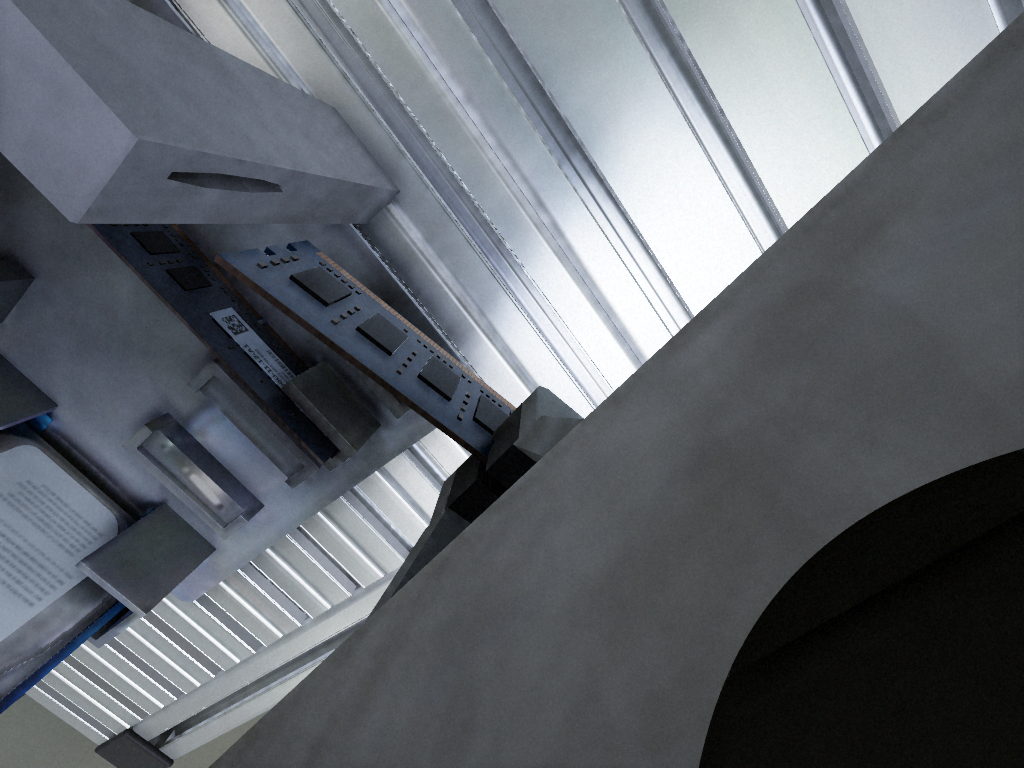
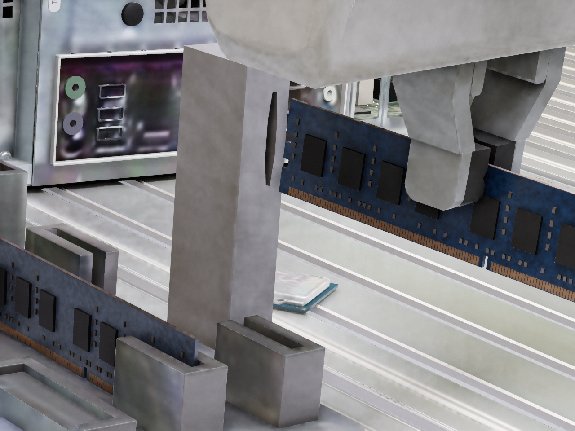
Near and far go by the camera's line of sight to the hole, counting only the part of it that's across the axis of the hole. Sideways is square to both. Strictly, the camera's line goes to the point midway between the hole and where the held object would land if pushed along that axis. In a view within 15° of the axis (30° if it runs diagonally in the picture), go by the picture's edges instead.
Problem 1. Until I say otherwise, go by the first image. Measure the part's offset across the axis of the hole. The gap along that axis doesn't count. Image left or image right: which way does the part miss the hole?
Image left

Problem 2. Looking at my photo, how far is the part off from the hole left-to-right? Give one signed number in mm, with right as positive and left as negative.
-3.9 mm

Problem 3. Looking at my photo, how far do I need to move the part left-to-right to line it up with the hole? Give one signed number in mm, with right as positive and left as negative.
+3.9 mm

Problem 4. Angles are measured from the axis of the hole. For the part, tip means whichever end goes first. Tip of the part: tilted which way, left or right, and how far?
11° to the left

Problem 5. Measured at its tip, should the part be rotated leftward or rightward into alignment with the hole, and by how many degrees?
Rightward, 11°

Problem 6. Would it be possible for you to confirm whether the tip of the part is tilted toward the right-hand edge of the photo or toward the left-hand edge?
It is tilted toward the left-hand edge.
